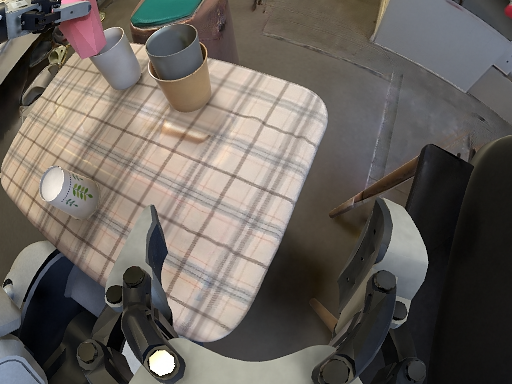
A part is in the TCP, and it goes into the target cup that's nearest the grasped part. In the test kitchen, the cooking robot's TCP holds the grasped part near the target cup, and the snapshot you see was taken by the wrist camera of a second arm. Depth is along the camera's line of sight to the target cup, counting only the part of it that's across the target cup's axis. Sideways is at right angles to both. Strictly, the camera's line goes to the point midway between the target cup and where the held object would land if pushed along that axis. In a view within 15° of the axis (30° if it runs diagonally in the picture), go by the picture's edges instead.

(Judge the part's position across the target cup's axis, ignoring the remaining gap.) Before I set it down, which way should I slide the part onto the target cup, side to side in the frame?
Right

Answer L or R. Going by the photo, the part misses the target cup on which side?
L

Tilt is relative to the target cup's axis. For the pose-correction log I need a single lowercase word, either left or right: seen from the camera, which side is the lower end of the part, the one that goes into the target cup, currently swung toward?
left

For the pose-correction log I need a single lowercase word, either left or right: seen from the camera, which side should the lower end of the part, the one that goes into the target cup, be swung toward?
right

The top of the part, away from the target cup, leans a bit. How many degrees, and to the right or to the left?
7° to the right
